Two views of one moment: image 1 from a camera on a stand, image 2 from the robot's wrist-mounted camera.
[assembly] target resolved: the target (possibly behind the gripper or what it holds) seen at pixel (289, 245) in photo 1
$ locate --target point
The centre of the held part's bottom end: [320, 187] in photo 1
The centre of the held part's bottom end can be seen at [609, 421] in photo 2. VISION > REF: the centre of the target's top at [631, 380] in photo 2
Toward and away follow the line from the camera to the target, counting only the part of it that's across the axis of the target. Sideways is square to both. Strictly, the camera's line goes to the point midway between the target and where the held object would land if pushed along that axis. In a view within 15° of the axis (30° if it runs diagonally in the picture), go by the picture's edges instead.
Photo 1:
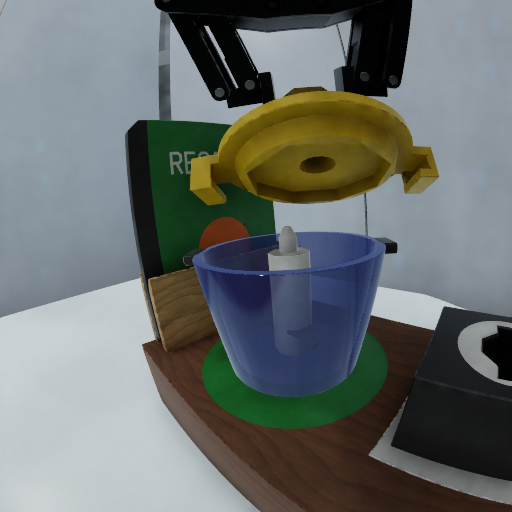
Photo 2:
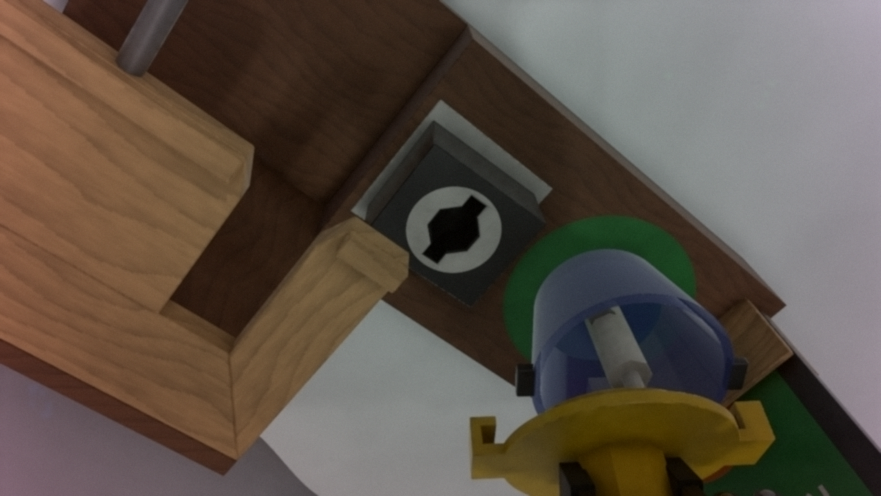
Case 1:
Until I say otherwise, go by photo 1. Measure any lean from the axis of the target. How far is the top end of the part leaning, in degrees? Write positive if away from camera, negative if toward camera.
+21°
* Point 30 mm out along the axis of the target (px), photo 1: [281, 160]
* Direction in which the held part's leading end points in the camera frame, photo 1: [0.04, 0.99, -0.14]
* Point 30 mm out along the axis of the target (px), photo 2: [660, 446]
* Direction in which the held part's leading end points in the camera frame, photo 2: [-0.03, -0.74, 0.67]
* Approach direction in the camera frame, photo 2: [-0.02, -0.46, 0.89]
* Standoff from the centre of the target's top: 19.5 mm
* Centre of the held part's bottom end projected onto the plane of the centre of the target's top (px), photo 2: [594, 381]
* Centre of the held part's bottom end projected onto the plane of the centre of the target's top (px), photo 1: [324, 243]
